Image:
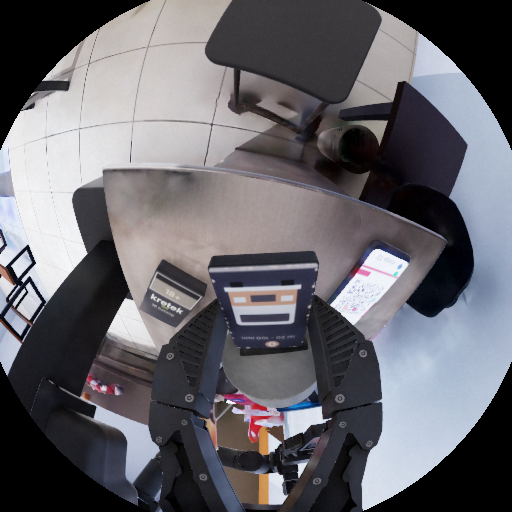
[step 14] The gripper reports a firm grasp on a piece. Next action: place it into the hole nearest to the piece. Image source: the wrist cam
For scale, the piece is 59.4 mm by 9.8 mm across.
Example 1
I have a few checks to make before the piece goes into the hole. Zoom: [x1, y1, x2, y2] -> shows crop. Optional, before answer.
[230, 240, 390, 400]
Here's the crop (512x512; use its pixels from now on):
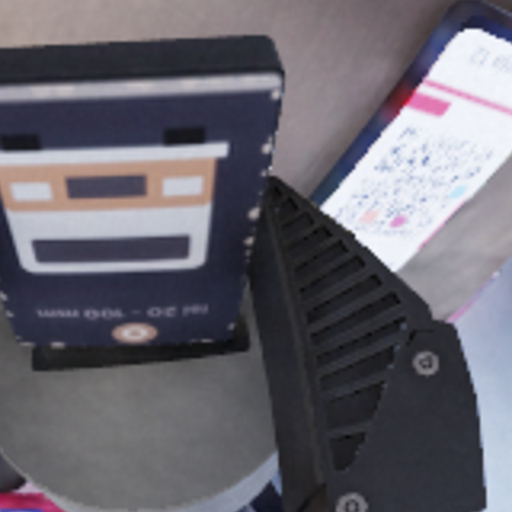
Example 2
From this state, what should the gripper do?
Swing the piece's tail end 5 degrees left, pivoting on its leading end. Move the piece 2.7 mm right and 3.6 mm to the near side. Then push it straight in.
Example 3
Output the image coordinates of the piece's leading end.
(124, 332)
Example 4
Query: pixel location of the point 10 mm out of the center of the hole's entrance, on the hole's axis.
(135, 330)
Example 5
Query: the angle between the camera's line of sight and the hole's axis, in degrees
26
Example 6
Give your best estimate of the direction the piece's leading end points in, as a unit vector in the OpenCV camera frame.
[0.09, 0.80, 0.60]
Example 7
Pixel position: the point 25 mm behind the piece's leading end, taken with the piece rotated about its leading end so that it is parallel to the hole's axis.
(111, 287)
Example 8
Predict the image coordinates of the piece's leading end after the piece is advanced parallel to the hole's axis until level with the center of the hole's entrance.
(126, 338)
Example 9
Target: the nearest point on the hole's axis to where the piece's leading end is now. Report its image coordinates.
(137, 340)
